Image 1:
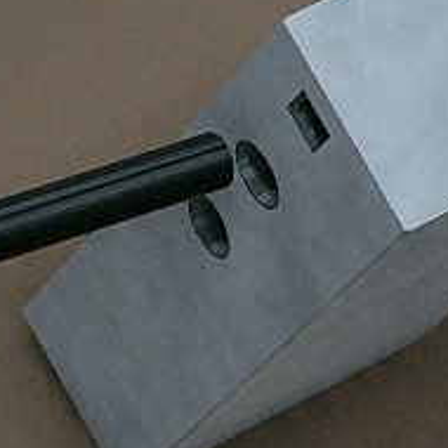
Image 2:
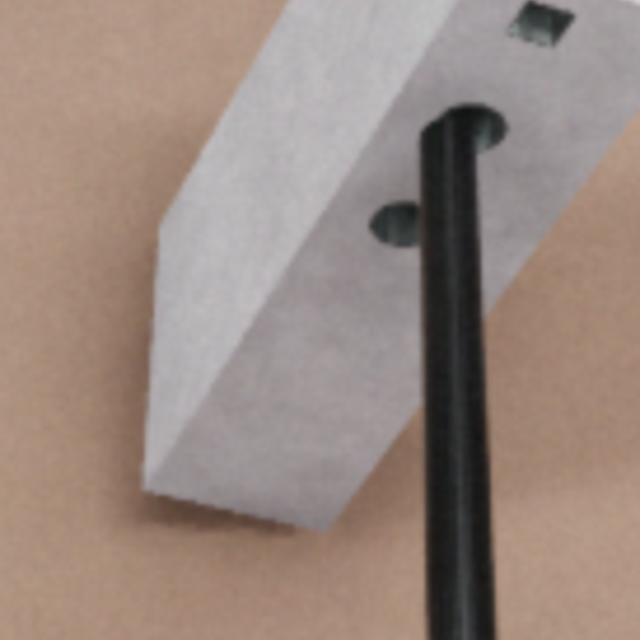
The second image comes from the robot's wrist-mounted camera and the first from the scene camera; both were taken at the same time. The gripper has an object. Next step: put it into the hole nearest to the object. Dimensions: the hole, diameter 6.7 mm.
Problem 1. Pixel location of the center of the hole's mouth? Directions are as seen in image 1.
[257, 174]
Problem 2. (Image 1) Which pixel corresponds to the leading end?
[215, 160]
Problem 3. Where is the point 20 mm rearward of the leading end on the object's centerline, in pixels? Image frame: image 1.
[52, 213]
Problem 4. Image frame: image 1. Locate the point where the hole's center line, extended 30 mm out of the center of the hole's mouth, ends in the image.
[1, 302]
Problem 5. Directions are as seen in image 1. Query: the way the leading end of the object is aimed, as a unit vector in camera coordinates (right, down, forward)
[0.80, -0.24, 0.55]
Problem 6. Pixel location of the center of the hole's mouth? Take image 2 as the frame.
[470, 128]
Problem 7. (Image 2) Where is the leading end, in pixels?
[447, 141]
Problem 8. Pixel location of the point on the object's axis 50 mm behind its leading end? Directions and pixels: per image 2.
[457, 478]
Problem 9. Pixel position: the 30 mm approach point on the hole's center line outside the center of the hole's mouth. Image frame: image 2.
[476, 366]
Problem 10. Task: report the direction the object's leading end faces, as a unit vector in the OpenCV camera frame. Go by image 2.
[-0.04, -0.62, 0.78]
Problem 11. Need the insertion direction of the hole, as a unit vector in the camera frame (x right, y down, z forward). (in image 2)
[-0.03, -0.78, 0.62]
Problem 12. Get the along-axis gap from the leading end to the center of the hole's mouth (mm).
3.5 mm
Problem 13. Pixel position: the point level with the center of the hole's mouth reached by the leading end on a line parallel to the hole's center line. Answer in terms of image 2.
[446, 115]
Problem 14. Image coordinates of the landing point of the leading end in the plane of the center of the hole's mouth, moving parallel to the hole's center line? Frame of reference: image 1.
[244, 146]
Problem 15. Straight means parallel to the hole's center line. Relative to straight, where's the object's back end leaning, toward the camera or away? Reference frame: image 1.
It's leaning toward the camera.
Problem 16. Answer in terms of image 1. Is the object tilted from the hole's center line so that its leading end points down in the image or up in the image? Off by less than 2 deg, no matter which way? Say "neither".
down
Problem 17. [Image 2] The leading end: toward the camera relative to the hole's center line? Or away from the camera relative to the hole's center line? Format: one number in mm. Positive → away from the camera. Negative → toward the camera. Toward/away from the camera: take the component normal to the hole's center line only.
-2.0
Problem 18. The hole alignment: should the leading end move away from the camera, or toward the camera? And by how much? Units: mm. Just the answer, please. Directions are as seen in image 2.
away, 2.0 mm
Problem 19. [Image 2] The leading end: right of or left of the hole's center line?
left
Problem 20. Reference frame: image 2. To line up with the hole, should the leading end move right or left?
right
